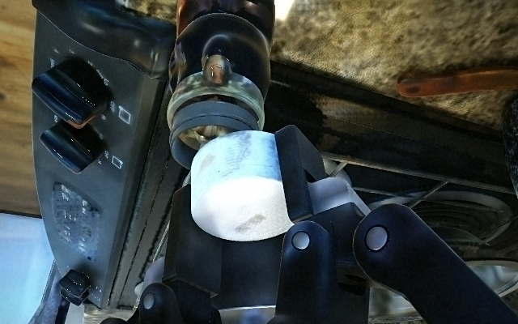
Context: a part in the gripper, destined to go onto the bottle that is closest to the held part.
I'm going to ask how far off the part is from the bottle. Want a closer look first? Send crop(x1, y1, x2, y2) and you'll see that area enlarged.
crop(120, 44, 400, 324)
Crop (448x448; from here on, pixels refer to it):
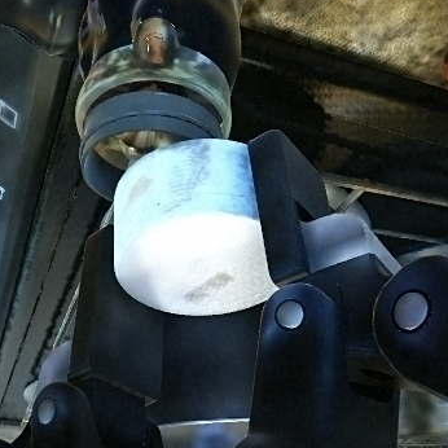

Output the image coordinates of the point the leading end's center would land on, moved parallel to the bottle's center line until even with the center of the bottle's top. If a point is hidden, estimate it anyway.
(204, 175)

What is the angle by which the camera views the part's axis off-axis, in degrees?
50

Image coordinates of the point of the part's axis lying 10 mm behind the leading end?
(206, 236)

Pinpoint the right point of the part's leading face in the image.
(290, 201)

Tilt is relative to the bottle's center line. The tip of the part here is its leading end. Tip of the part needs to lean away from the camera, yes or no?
No

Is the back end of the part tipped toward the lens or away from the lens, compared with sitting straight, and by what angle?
Toward the lens, 7°

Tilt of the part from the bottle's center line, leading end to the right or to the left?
Left

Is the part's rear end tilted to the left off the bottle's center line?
No

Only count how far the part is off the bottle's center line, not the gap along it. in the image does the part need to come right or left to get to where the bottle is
left

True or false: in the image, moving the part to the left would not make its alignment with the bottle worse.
True

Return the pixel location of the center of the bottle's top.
(151, 173)

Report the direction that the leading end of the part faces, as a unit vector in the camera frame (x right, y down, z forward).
[-0.08, -0.75, 0.66]
